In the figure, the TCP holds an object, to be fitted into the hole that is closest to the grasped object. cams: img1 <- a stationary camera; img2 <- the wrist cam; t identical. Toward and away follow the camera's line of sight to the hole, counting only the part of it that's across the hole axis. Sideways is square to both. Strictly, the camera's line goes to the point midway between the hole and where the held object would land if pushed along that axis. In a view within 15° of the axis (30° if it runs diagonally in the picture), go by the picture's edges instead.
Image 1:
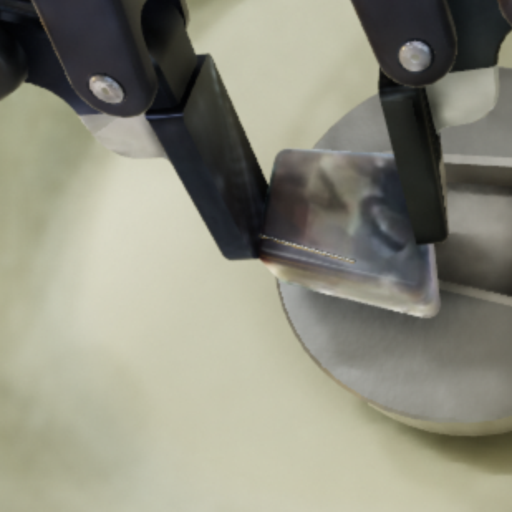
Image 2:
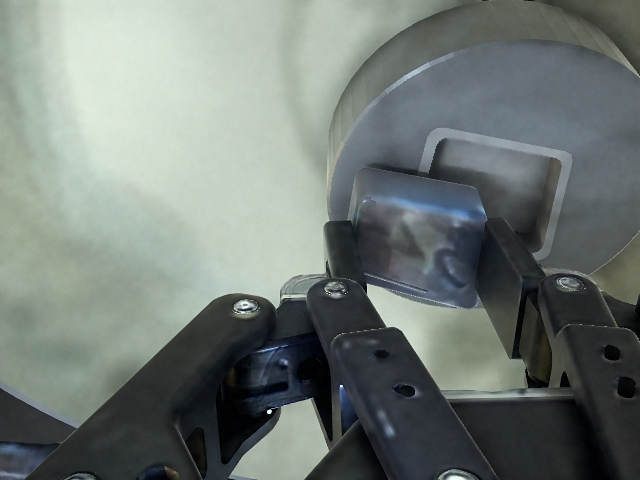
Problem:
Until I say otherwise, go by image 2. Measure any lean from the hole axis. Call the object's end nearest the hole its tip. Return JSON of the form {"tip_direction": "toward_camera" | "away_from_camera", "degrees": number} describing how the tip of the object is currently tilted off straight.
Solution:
{"tip_direction": "away_from_camera", "degrees": 3}
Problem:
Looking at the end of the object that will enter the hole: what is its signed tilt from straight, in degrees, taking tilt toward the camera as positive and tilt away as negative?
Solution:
-3°
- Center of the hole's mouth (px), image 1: (457, 225)
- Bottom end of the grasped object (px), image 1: (364, 247)
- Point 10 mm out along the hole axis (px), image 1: (452, 206)
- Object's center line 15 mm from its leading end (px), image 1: (346, 215)
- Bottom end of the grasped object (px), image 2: (415, 224)
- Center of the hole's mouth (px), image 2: (493, 199)
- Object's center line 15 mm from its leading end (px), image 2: (421, 257)
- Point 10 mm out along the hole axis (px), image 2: (499, 221)
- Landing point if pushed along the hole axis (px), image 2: (413, 213)
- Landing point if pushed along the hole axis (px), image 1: (369, 255)
